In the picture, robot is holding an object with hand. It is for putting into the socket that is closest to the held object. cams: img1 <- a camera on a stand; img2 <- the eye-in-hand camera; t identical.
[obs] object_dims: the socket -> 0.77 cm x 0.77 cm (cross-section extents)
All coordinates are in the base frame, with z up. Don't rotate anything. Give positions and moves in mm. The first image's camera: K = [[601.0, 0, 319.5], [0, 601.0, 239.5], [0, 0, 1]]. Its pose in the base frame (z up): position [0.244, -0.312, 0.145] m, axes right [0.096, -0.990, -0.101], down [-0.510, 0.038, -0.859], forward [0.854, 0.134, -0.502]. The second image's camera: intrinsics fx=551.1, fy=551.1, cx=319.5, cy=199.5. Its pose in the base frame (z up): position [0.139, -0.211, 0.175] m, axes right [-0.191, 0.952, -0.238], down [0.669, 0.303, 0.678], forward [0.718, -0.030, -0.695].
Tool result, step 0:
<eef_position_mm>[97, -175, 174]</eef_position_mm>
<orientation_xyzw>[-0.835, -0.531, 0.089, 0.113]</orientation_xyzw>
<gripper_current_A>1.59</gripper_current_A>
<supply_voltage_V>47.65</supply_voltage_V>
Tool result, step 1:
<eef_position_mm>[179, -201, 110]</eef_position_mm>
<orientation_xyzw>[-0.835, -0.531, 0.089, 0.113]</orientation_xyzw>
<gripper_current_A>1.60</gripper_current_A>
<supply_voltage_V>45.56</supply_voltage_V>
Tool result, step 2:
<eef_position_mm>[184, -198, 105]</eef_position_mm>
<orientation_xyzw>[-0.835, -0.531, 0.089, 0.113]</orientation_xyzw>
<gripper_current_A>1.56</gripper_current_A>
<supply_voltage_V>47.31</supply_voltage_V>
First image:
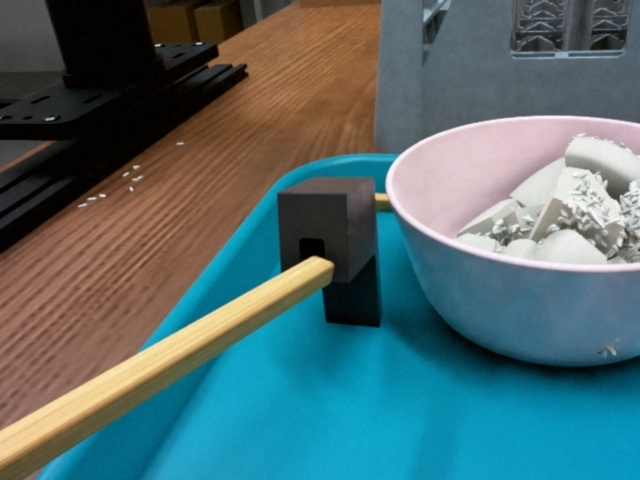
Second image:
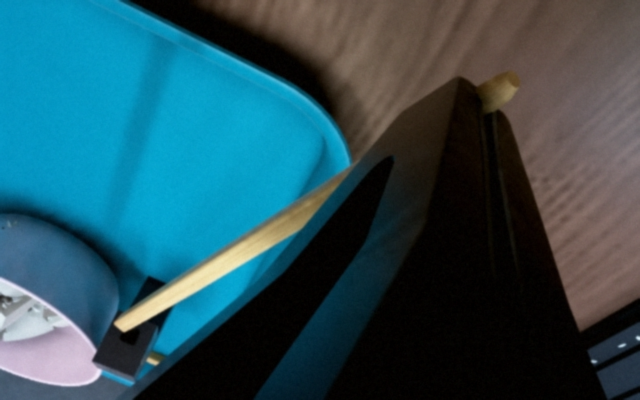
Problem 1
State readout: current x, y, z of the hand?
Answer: [184, -198, 105]
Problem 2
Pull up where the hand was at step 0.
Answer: [97, -175, 174]
